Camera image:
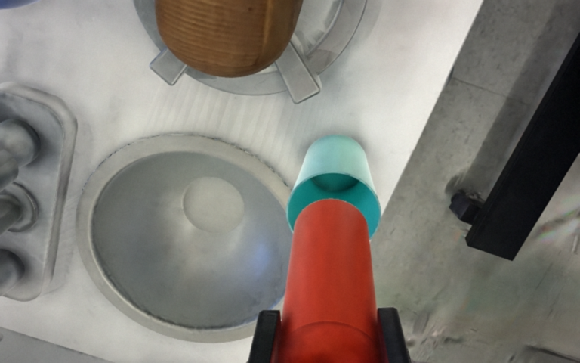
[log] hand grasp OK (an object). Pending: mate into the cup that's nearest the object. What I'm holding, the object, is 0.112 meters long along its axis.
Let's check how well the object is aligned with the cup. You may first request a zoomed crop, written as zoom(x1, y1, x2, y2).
zoom(160, 13, 510, 363)
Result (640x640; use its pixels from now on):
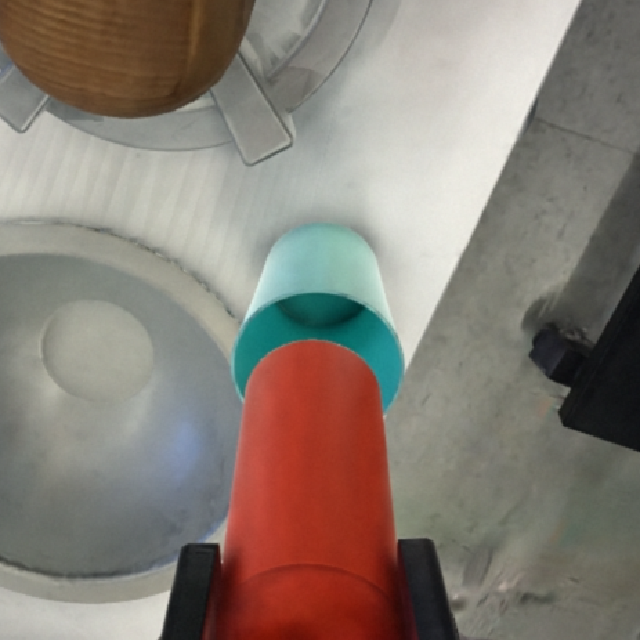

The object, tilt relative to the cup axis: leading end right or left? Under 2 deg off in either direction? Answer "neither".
neither

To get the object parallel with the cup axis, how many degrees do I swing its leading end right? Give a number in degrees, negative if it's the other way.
1

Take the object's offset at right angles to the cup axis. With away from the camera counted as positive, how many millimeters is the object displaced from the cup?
-7 mm

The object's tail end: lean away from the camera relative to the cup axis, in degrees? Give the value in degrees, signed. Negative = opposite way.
2
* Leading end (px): [312, 396]
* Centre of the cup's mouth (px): [316, 368]
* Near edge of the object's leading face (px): [315, 337]
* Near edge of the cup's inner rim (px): [320, 292]
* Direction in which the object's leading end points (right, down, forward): [0.07, -0.45, 0.89]
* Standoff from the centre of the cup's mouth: 28 mm
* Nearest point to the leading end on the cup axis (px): [314, 421]
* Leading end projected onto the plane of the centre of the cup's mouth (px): [315, 345]
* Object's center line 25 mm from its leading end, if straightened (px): [309, 450]
